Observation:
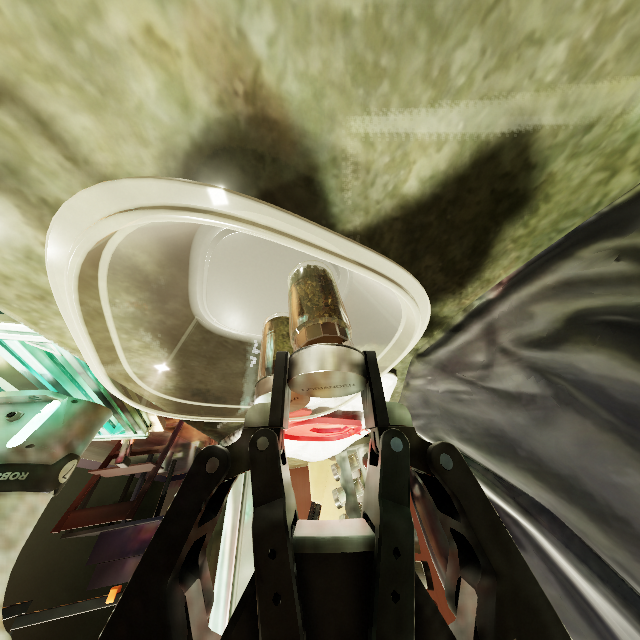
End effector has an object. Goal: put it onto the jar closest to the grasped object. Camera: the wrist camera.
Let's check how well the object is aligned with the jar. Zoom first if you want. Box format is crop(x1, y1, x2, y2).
crop(280, 290, 400, 410)
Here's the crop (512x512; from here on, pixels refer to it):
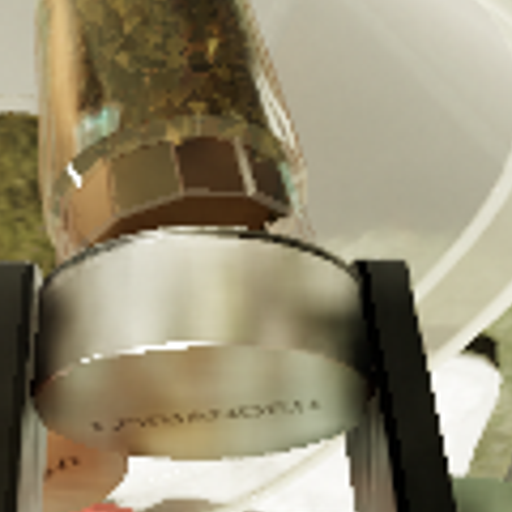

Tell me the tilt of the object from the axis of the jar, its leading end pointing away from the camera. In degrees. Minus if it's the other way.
-7

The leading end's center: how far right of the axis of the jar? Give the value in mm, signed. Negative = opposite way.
0.4

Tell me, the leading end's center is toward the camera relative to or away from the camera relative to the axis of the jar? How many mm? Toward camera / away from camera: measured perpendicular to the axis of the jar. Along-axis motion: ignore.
Toward, 2.1 mm

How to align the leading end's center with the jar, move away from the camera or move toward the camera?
Away

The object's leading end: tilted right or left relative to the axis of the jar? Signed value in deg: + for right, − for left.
8

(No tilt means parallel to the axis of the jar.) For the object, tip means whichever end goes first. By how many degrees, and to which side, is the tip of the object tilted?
8° to the right
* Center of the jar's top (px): (190, 276)
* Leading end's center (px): (200, 307)
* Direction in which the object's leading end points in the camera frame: [-0.02, -0.80, 0.61]
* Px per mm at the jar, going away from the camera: 4.0
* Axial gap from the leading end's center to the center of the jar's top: 6.6 mm
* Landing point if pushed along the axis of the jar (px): (192, 267)
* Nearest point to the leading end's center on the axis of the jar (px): (198, 316)
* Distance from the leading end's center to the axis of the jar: 2.1 mm
